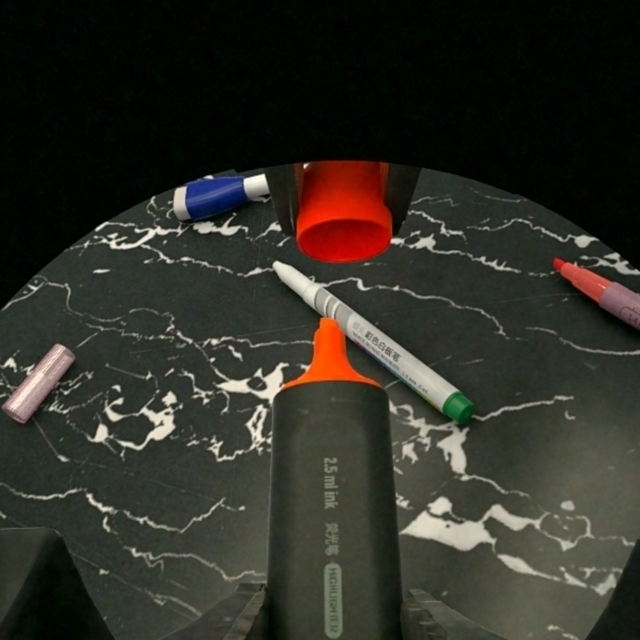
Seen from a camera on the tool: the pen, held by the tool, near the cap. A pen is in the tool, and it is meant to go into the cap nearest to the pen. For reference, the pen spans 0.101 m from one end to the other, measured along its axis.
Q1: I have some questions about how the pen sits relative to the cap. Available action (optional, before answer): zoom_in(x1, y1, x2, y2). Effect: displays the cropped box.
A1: zoom_in(170, 120, 460, 410)
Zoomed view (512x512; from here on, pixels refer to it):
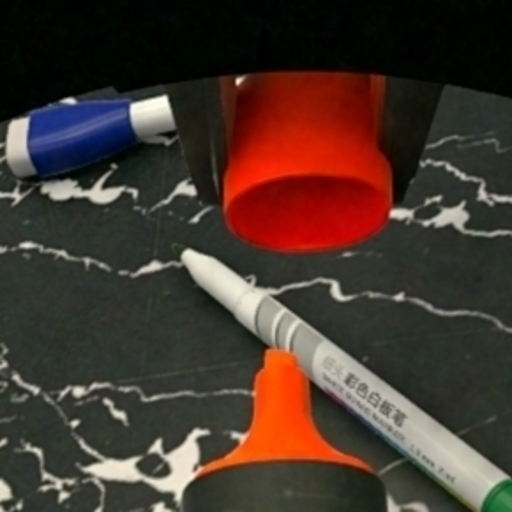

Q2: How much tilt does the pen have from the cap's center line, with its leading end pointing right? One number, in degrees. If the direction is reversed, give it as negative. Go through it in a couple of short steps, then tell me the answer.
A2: Leading end at [280, 349]
20 mm back along its center line: [282, 455]
If it were straight, that would be at [280, 456]
The difference has a component of 2.2 px right
At about 7.27 px/mm, that's 2.2 / 7.27 = 0.3 mm
Its rear end leans asin(0.3 / 20) = 1° that way, so its leading end points left
Answer: -1

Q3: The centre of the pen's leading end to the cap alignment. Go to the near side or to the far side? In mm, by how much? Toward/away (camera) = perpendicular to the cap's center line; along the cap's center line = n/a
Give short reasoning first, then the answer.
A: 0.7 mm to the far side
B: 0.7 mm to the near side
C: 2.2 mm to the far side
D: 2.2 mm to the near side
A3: Leading end at [280, 349], cap at [308, 213]
Gap along the axis ≈ 27.4 mm
Pushed straight in, it lands at [281, 223]
Its miss has a component of 10.2 px to the far side
Scale that way ≈ 4.65 px/mm
Offset = 10.2 / 4.65 = 2.2 mm
Answer: D
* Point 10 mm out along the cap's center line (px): [309, 256]
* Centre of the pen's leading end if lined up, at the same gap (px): [310, 339]
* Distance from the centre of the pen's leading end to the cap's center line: 4.9 mm
